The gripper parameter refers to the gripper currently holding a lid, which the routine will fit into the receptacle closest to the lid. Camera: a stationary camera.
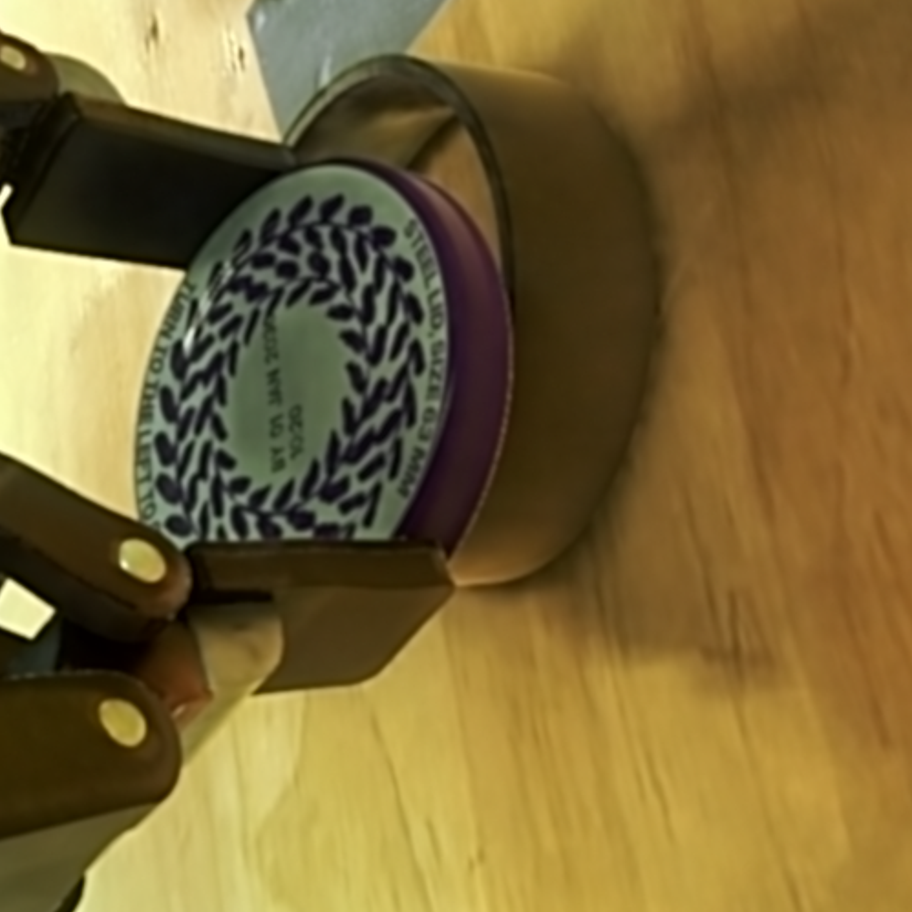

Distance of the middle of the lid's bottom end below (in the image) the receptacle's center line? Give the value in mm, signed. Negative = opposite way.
12
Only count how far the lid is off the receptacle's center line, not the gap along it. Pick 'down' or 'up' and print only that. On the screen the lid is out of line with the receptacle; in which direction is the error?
down
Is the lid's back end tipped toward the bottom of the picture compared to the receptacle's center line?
no
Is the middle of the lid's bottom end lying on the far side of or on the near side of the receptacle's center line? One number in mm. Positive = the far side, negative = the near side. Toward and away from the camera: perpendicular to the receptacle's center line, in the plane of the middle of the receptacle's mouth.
-26
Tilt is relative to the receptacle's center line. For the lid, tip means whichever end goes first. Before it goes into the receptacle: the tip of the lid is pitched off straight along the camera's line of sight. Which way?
Away from the lens
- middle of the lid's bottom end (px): (333, 406)
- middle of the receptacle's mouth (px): (356, 323)
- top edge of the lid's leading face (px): (382, 170)
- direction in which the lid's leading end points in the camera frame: [0.64, 0.26, 0.72]
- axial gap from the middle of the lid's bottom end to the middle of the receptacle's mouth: 18 mm
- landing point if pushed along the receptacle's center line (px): (445, 411)
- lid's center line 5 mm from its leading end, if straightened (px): (300, 405)
